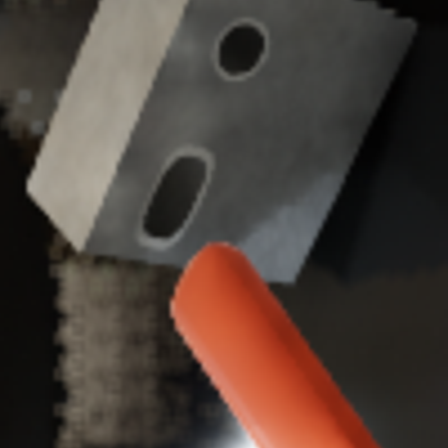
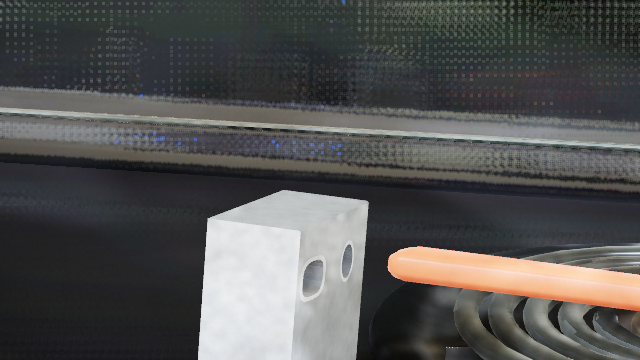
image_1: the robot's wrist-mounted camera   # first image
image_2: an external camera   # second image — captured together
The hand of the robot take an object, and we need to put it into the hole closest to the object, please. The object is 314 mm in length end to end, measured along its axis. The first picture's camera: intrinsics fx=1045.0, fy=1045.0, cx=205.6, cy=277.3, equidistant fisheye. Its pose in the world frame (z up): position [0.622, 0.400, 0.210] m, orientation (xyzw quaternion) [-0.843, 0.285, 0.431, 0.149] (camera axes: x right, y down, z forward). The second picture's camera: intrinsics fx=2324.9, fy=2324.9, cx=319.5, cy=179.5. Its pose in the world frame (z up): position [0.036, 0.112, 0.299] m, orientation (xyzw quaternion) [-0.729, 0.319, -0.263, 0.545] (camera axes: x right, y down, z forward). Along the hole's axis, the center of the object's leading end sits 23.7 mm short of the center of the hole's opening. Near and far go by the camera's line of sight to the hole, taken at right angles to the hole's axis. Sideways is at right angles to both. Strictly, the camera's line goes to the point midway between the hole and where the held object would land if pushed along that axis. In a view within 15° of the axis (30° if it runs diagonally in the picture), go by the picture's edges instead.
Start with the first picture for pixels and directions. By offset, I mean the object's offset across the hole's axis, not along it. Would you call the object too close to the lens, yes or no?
Yes
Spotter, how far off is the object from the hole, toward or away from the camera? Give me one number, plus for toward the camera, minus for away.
+6 mm
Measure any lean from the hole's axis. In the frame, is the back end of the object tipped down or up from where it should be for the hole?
down
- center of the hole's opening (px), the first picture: (175, 198)
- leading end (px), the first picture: (196, 269)
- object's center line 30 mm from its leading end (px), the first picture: (278, 390)
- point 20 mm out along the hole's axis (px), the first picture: (230, 249)
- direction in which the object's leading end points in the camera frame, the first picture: [-0.42, -0.61, 0.67]
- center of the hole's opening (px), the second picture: (313, 278)
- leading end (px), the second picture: (393, 261)
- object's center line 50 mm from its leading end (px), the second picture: (566, 283)
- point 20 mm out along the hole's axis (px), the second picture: (381, 287)
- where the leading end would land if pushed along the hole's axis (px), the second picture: (311, 250)
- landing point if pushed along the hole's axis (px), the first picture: (132, 205)
